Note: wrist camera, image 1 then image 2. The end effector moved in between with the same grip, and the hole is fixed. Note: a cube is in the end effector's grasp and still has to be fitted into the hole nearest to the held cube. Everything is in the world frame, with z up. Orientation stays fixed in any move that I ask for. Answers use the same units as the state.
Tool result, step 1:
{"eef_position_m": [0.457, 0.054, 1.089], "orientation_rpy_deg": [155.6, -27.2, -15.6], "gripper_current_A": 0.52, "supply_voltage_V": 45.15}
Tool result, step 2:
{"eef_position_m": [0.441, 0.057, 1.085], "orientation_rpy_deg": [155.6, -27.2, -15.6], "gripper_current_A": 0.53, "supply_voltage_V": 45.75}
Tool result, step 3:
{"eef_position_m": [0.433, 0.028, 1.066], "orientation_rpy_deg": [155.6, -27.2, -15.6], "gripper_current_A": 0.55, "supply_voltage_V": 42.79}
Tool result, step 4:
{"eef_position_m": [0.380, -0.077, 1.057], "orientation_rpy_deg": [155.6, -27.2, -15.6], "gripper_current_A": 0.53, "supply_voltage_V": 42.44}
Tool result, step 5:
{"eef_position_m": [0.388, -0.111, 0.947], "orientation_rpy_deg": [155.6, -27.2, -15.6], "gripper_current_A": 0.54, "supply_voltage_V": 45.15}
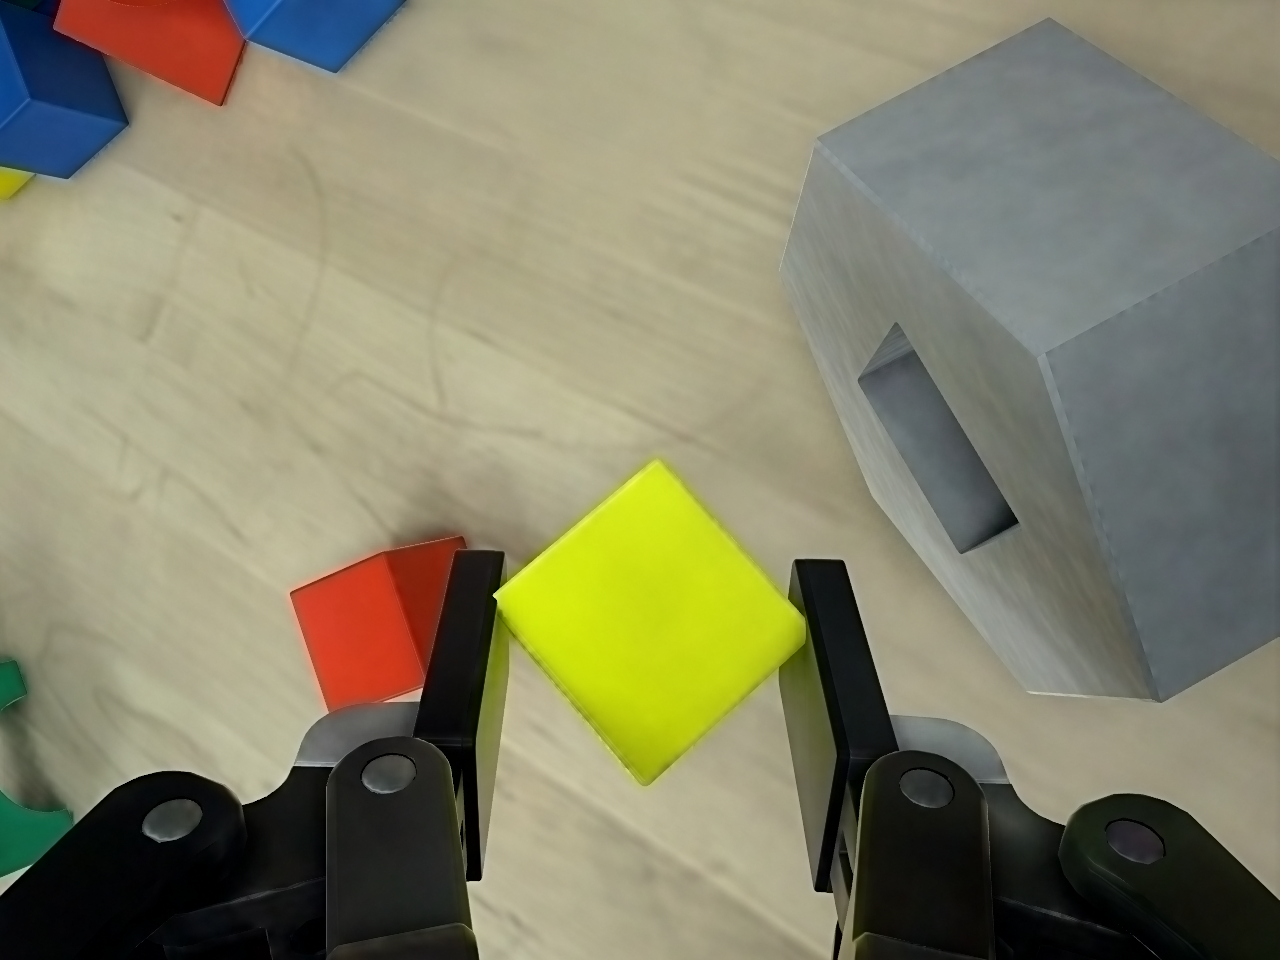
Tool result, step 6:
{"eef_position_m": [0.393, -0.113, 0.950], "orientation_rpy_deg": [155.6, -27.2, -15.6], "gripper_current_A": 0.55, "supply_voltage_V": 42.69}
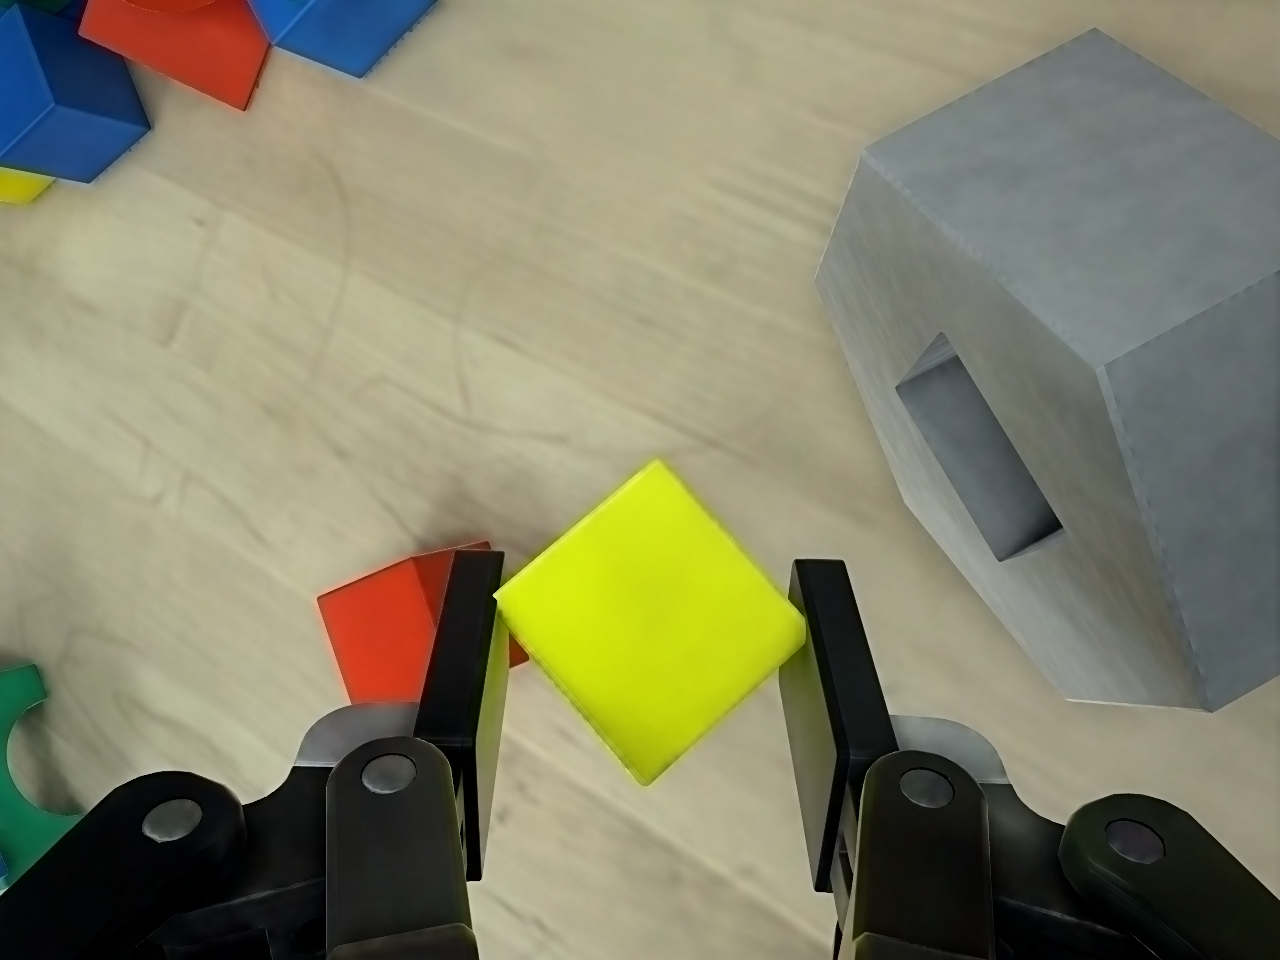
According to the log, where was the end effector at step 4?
[0.380, -0.077, 1.057]
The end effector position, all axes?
[0.393, -0.113, 0.950]
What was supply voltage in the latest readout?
42.69 V
